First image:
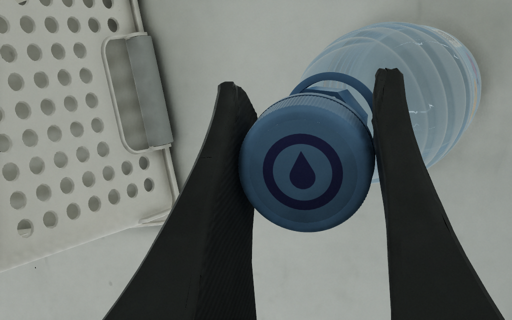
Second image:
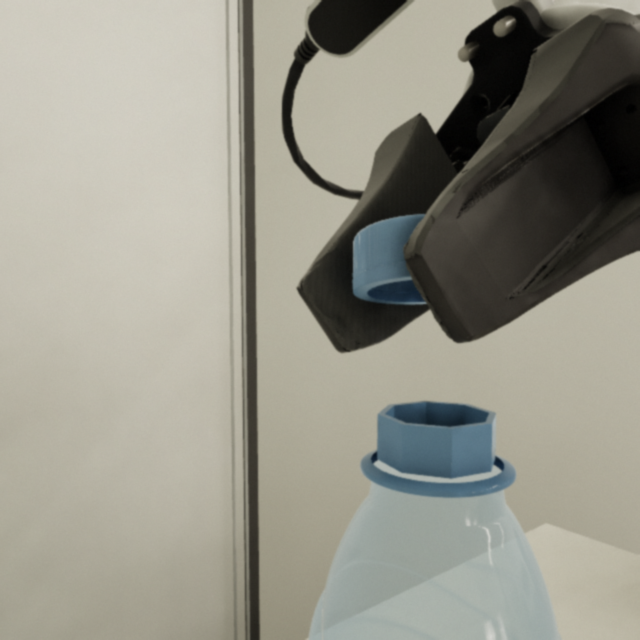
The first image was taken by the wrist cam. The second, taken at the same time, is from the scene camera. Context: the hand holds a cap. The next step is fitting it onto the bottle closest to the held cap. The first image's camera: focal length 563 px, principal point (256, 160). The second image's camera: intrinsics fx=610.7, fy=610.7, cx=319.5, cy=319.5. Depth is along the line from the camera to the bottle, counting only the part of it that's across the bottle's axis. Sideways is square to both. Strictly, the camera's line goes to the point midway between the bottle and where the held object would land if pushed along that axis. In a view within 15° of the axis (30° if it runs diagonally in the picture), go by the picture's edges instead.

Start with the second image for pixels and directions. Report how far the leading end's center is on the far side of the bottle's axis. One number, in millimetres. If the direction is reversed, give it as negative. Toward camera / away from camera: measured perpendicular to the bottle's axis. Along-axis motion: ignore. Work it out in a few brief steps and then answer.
The second image: leading end at (423, 291), bottle at (436, 413)
The first image: leading end at (310, 155), bottle at (317, 130)
Let g be the gap along the axis, d the offset away from the second image's camera, and s the offset to the right in the second image
s ≈ -3.3 mm
In the second image it looks 26.8 mm out along the axis: 0.97 g + 0.23 d = 26.8
In the first image it looks 4.9 mm across the axis (down is positive): 0.89 d + 0.45 s = 4.9
Solving: g = 25.9 mm, d = 7.2 mm
Final answer: 7.2
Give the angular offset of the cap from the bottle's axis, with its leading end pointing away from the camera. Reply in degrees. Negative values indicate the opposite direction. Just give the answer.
-14
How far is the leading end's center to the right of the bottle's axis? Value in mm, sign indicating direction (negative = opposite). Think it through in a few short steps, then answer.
Leading end at (423, 291), bottle at (436, 413)
Gap along the axis ≈ 25.8 mm
Pushed straight on, it lands at (421, 405)
Its miss has a component of 15.2 px to the left
Scale that way ≈ 4.62 px/mm
Offset = 15.2 / 4.62 = 3.3 mm
Final answer: -3.3
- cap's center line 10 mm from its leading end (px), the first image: (304, 167)
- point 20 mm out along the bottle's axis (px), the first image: (291, 141)
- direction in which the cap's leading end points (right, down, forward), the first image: [0.23, -0.30, 0.92]
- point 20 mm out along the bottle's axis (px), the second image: (438, 320)
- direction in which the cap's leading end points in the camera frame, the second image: [0.01, 0.99, -0.16]
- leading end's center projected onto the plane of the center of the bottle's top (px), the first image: (342, 138)
